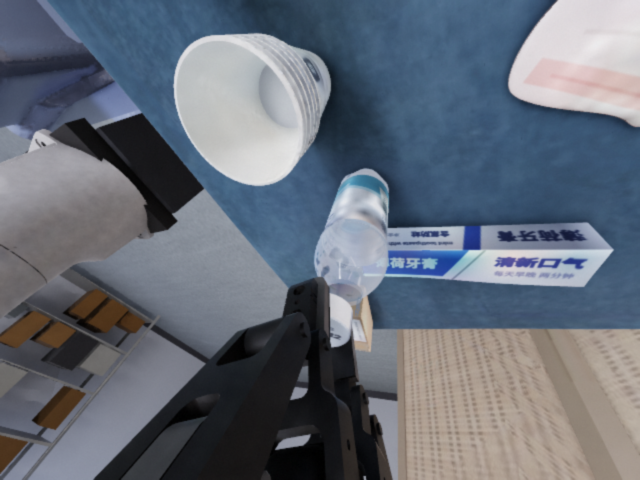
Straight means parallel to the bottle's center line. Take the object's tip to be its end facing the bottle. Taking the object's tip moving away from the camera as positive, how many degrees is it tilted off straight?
7°

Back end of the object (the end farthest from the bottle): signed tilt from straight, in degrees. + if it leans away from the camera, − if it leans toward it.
-7°

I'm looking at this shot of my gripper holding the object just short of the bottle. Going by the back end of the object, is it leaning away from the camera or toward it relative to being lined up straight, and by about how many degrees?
Toward the camera, 7°

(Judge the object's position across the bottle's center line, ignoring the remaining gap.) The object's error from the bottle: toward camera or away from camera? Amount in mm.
Toward camera, 11.7 mm.

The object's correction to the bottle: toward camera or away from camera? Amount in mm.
Away from camera, 11.7 mm.

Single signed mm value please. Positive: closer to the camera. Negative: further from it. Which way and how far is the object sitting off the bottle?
11.7

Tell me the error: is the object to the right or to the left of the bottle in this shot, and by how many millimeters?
To the left, 7.8 millimeters

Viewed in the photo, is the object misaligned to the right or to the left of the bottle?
Left

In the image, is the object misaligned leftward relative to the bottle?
Yes
